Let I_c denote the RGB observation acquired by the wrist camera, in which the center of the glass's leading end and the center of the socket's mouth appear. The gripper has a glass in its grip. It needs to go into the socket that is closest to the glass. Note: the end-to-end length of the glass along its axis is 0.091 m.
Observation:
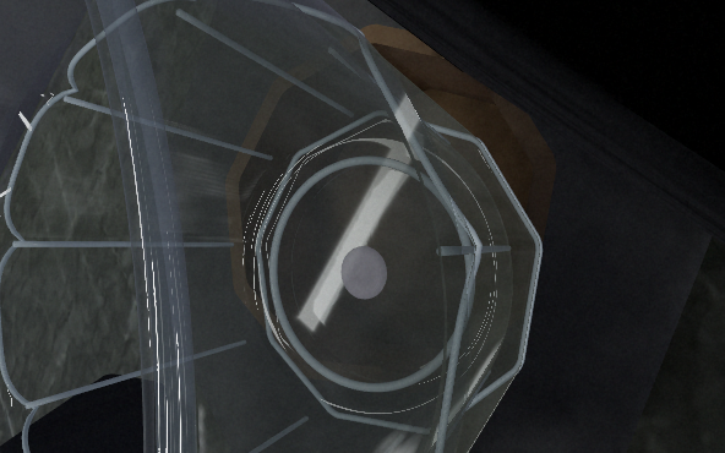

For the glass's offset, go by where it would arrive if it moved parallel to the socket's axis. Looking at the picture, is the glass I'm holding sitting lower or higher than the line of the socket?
lower
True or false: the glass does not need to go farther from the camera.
False
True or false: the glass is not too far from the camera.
True
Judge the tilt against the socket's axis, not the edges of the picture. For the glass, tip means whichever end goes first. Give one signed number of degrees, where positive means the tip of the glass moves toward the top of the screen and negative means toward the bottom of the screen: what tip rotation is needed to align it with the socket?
-4
